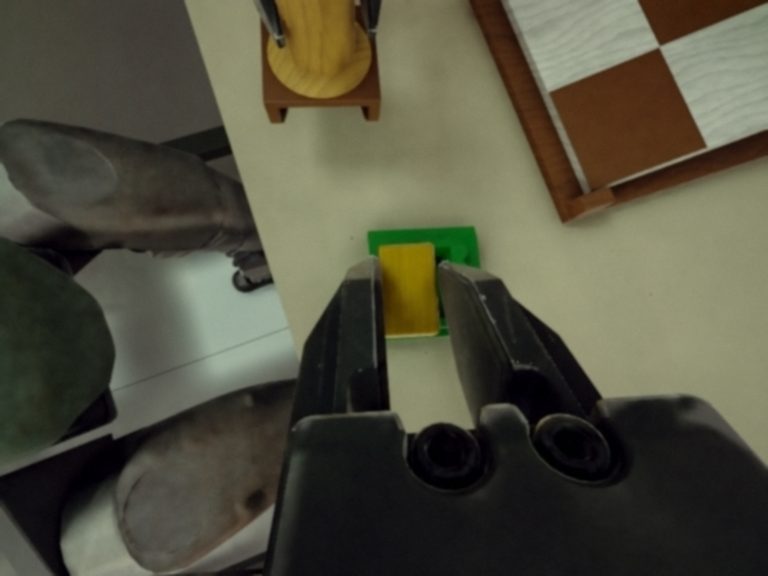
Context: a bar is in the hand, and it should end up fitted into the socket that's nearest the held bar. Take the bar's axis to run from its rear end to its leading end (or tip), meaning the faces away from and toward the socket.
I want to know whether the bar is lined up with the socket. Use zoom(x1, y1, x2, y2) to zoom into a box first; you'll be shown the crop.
zoom(300, 170, 530, 400)
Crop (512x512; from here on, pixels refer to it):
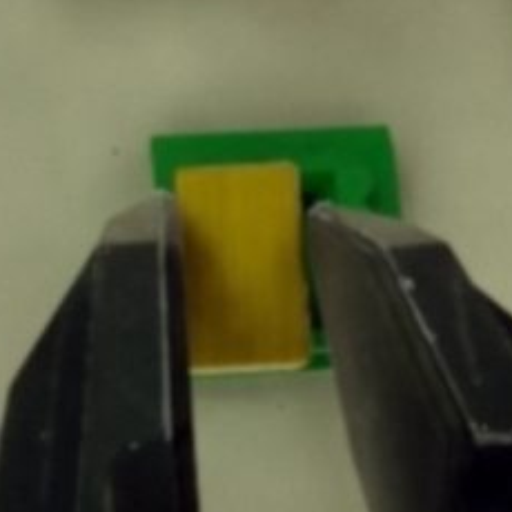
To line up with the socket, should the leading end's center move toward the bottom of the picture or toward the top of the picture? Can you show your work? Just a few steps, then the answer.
Leading end at (235, 280), socket at (292, 250)
Gap along the axis ≈ 21.0 mm
Pushed straight in, it lands at (219, 297)
Its miss has a component of 47.7 px toward the bottom of the picture
Scale that way ≈ 5.87 px/mm
Offset = 47.7 / 5.87 = 8.1 mm
Final answer: up
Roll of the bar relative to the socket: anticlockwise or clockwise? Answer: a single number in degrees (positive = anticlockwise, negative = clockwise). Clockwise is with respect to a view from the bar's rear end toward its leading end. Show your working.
Across its leading end, its midline runs from (179, 283) to (291, 277)
Matched to the socket, that would run from (180, 284) to (291, 276)
So it's rolled about 1° clockwise
Final answer: -1
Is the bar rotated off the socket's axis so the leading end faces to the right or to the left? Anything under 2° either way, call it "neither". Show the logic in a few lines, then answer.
Leading end at (235, 280)
10 mm back along its center line: (239, 268)
If it were straight, that would be at (246, 269)
The difference has a component of 6.4 px to the left
At about 7.58 px/mm, that's 6.4 / 7.58 = 0.8 mm
Its rear end leans asin(0.8 / 10) = 5° that way, so its leading end points to the right
Final answer: right
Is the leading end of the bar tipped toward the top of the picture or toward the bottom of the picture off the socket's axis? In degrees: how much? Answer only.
down, 1°
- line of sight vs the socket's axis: 15°
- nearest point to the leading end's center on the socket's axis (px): (321, 225)
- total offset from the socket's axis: 15.1 mm
